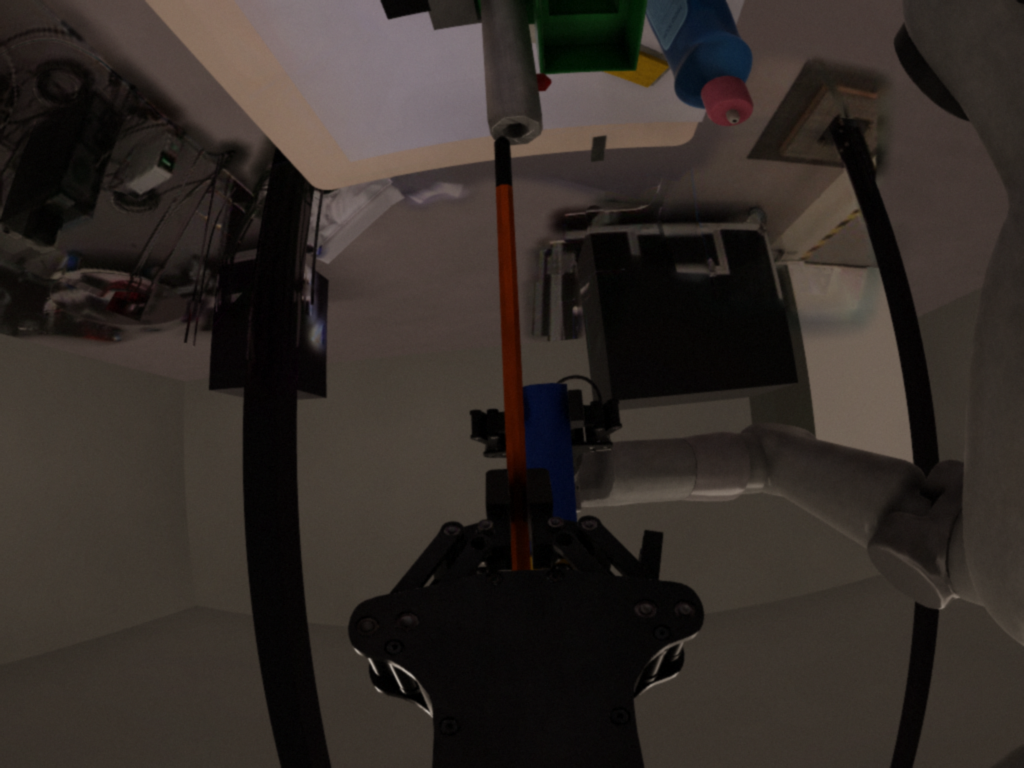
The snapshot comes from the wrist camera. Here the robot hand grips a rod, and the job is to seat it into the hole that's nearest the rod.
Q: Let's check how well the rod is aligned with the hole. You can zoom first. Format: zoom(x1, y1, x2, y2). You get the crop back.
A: zoom(450, 90, 550, 190)
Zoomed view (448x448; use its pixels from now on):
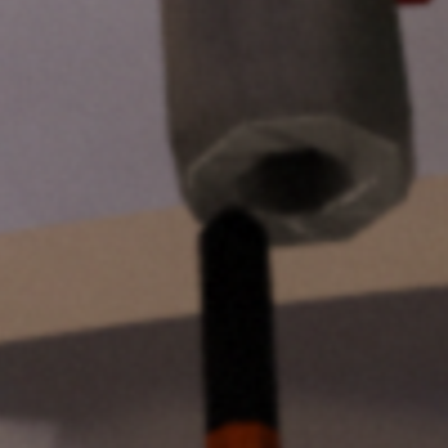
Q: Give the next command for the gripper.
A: Shift the rod 6.7 mm right and 3.5 mm toward the camera. Then push it straight in.
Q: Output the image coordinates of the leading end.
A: (232, 219)
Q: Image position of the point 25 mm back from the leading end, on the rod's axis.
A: (241, 420)
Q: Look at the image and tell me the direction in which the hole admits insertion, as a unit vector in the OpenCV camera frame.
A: [-0.07, -0.99, 0.16]
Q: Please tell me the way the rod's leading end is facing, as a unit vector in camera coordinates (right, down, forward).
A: [-0.04, -0.98, 0.17]
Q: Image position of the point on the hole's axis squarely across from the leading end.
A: (297, 193)
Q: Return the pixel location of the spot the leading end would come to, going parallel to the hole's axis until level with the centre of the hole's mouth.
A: (231, 211)
